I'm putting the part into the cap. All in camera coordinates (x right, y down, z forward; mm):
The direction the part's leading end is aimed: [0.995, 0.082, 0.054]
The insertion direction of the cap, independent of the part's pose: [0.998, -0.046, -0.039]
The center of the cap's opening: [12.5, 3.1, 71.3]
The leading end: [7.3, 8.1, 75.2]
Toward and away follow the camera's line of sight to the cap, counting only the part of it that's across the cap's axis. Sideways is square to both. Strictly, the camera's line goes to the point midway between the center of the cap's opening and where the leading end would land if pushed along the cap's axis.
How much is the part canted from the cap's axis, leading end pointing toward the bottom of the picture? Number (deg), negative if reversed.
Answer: 7
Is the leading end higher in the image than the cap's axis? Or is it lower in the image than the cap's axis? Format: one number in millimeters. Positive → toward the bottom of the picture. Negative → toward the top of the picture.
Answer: 4.4
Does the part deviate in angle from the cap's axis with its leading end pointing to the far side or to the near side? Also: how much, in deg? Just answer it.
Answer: Far side, 6 degrees
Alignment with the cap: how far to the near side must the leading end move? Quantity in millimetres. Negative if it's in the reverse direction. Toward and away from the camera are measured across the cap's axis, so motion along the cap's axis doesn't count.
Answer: 4.0
